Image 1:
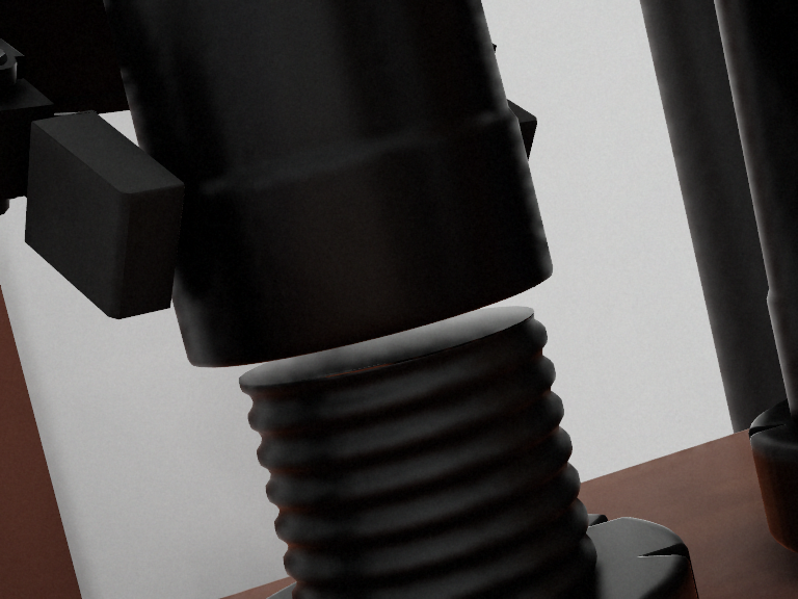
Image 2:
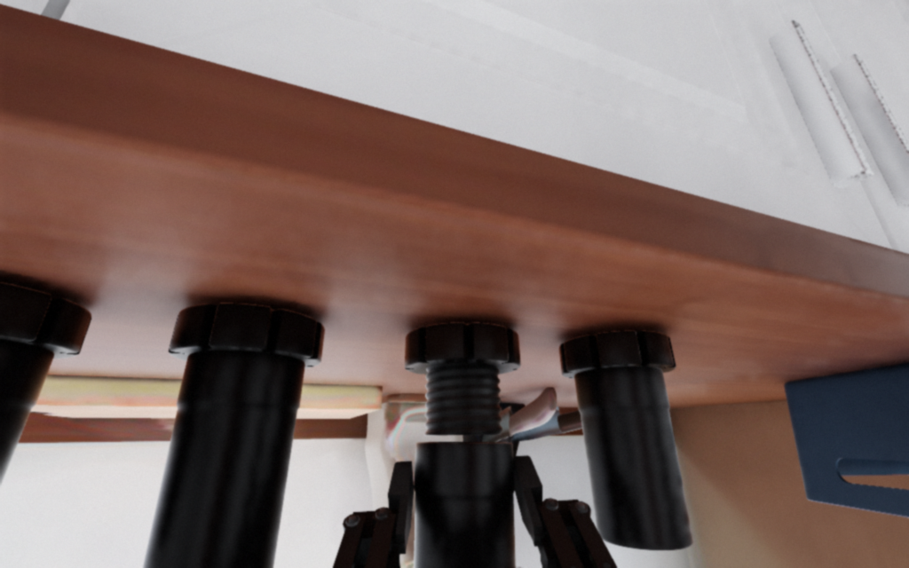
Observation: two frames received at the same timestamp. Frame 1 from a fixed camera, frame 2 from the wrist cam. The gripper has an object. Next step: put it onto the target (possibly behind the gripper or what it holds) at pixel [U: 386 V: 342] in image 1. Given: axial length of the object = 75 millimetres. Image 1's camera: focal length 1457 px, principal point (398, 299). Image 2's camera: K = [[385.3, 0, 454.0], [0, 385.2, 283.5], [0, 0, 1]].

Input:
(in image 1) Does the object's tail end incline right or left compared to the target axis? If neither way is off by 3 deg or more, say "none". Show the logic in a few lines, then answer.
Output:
Leading end at (372, 317)
30 mm back along its center line: (308, 62)
If it were straight, that would be at (311, 62)
The difference has a component of 3.5 px left
At about 8.8 px/mm, that's 3.5 / 8.8 = 0.4 mm
Its tail end leans asin(0.4 / 30) = 1° that way, so its leading end points right
=> none

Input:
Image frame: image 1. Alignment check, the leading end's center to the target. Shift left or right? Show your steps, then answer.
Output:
Leading end at (372, 317), target at (386, 342)
Gap along the axis ≈ 3.0 mm
Pushed straight on, it lands at (378, 342)
Its miss has a component of 8.2 px left
Scale that way ≈ 8.69 px/mm
Offset = 8.2 / 8.69 = 0.9 mm
=> Right
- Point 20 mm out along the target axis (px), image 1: (346, 171)
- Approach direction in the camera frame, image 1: [0.23, 0.97, 0.09]
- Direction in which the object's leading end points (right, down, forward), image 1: [0.24, 0.97, 0.10]
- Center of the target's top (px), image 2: (462, 435)
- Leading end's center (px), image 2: (464, 442)
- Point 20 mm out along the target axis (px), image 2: (463, 484)
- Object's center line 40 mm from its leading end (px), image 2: (464, 547)
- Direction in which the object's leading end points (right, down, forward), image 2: [0.00, -0.93, 0.37]
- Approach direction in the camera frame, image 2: [-0.01, -0.93, 0.37]
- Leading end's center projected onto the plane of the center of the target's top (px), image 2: (464, 435)
